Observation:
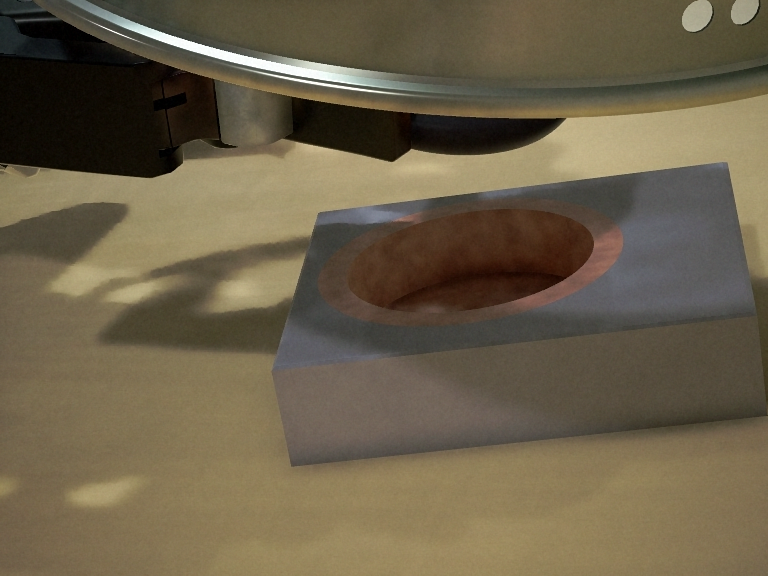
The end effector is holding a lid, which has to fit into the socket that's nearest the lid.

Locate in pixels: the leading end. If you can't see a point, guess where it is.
(453, 111)

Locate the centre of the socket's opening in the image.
(469, 258)

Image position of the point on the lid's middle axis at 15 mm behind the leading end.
(457, 49)

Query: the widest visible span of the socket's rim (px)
250

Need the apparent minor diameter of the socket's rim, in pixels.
97

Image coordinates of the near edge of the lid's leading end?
(459, 161)

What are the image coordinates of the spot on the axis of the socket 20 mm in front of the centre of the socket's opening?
(456, 178)

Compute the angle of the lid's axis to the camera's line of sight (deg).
64

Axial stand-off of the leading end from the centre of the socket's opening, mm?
36.6 mm

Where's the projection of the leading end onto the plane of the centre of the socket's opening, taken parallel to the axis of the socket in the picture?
(477, 259)

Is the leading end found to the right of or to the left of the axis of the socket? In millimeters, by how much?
1.9 mm right

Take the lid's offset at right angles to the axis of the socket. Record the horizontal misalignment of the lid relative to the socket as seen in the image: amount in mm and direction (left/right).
1.9 mm right

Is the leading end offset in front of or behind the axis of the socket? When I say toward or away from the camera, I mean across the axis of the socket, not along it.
In front

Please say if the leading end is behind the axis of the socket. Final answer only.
No

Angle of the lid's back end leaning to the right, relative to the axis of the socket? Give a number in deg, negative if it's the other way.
+11

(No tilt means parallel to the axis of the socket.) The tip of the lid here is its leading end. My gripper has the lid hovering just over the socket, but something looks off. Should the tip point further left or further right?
Further right.

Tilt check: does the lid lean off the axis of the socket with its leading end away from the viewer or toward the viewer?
Away

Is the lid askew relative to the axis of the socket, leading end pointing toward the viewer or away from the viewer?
Away
